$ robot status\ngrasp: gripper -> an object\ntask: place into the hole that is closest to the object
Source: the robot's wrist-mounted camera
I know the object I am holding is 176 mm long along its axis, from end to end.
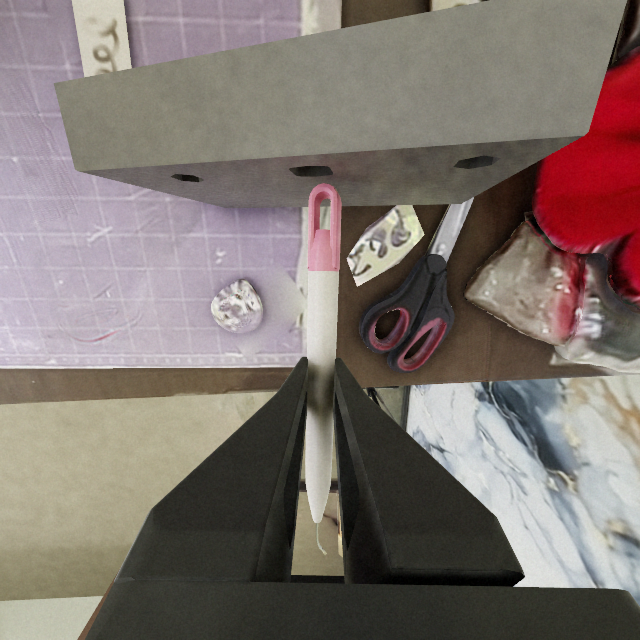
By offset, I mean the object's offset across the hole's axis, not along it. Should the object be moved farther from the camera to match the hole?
No

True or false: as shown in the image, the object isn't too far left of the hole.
True

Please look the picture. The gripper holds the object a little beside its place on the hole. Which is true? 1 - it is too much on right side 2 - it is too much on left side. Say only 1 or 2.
1

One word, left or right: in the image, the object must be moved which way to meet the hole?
left

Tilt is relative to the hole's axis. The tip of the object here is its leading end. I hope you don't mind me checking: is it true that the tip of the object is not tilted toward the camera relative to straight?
Yes
